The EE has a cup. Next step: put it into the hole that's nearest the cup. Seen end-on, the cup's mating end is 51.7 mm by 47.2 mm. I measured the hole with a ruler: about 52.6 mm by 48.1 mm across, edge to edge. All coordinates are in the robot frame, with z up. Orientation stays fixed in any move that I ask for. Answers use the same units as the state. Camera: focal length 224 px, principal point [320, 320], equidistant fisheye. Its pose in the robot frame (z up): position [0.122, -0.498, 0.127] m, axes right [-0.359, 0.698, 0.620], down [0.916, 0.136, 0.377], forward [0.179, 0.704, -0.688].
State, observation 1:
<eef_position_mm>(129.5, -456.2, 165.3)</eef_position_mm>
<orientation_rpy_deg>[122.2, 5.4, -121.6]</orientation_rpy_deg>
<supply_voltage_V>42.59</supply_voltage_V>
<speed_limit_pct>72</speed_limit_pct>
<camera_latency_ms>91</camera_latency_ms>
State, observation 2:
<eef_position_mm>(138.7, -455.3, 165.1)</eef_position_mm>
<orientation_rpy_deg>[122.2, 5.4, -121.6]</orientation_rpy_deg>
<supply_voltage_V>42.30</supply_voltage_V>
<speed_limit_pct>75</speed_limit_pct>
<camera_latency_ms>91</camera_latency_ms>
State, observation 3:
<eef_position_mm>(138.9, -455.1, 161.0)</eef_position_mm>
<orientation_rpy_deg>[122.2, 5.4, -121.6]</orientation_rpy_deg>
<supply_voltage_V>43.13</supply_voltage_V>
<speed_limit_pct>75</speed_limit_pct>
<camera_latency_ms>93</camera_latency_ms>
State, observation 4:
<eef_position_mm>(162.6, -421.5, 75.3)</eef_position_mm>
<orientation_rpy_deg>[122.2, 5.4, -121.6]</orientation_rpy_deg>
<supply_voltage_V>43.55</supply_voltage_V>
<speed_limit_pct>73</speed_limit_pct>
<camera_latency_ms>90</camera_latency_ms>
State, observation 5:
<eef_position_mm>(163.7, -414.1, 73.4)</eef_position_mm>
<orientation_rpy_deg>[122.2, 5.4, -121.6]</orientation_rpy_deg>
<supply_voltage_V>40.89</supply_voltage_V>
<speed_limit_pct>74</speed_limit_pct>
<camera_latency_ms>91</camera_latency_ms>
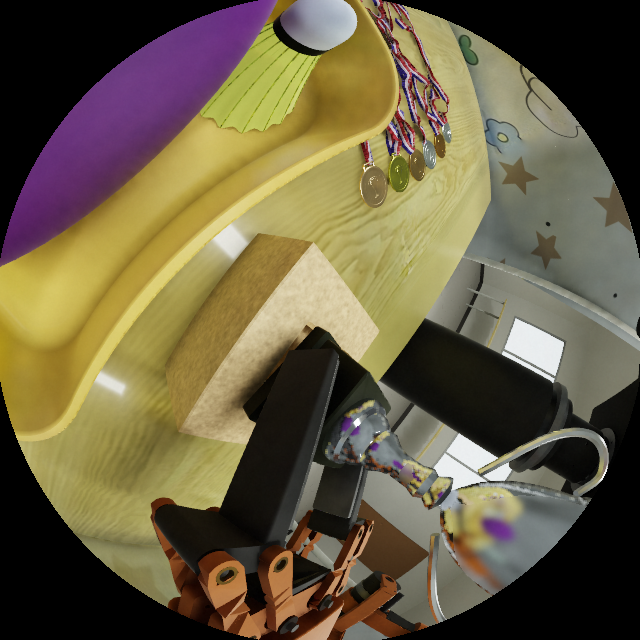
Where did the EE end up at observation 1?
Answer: (129.5, -456.2, 165.3)
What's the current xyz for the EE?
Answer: (163.7, -414.1, 73.4)
